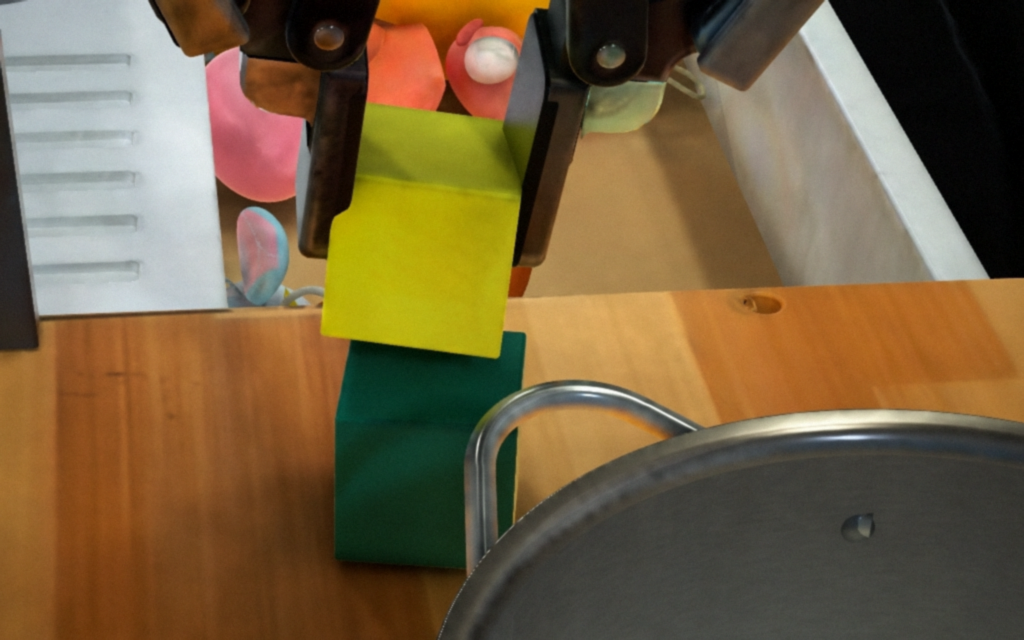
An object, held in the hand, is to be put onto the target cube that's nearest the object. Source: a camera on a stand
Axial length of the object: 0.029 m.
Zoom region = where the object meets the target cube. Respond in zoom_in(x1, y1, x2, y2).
zoom_in(70, 0, 570, 500)
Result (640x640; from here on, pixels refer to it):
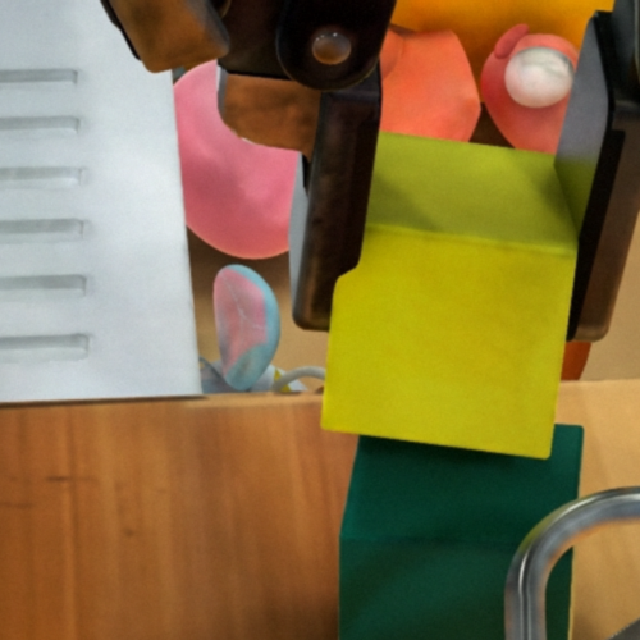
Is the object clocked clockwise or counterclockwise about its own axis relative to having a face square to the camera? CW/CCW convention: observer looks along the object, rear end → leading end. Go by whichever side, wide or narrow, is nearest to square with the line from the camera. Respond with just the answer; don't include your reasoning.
Clockwise
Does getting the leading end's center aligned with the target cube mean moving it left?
No
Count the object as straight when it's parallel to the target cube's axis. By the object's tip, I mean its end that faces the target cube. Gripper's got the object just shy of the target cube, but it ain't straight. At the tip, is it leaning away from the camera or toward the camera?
Toward
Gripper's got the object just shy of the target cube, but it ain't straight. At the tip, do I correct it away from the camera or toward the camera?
Away
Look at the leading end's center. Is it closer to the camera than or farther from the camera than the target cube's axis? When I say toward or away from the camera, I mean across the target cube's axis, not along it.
Farther
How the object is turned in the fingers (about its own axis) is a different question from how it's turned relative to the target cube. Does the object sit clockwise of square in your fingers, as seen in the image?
Yes
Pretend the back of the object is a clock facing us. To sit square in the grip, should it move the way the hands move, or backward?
It should move backward, 11°.
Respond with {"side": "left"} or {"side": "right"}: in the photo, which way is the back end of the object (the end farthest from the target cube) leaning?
{"side": "right"}
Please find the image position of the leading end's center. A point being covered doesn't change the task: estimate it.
(444, 393)
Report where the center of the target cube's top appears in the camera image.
(465, 477)
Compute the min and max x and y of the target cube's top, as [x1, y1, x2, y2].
[336, 408, 585, 551]
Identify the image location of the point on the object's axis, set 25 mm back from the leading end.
(465, 218)
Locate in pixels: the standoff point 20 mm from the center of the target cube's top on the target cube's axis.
(469, 344)
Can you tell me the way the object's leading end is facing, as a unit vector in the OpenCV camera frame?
[-0.12, 0.87, 0.47]
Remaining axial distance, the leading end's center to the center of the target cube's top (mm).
8 mm
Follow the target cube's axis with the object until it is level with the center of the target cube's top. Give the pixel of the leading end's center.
(443, 442)
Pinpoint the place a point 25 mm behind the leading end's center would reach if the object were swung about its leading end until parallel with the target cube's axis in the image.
(449, 223)
